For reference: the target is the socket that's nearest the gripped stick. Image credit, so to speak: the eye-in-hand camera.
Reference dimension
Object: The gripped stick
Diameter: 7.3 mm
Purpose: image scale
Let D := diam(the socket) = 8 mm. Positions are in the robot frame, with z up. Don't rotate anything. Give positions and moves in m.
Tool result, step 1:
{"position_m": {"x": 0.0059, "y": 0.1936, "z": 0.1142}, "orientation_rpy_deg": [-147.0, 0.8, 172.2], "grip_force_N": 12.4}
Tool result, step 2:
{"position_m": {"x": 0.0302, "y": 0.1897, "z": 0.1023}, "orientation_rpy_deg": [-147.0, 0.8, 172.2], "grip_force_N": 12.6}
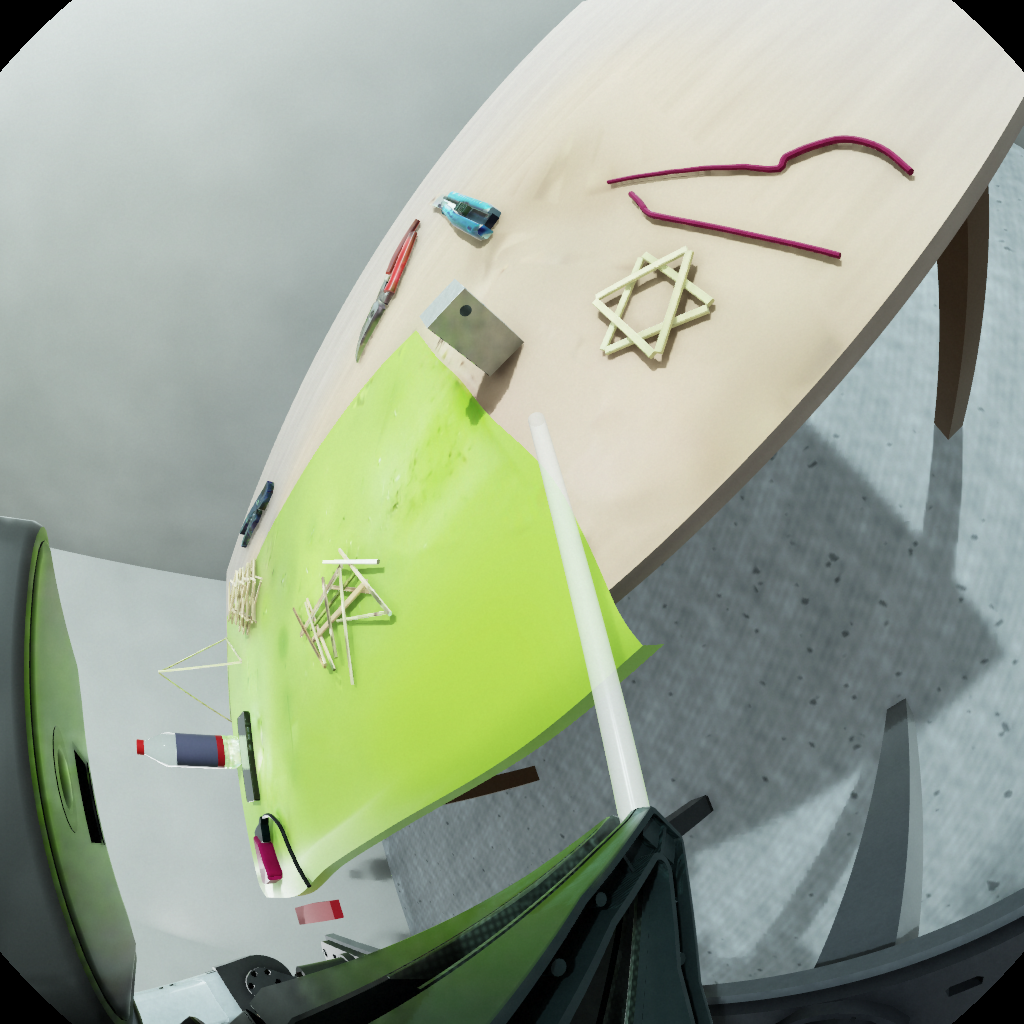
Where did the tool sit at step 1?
{"x": 0.0059, "y": 0.1936, "z": 0.1142}
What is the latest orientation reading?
[-147.0, 0.8, 172.2]
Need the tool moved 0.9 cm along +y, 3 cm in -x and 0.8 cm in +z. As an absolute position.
{"x": 0.0002, "y": 0.1987, "z": 0.1103}
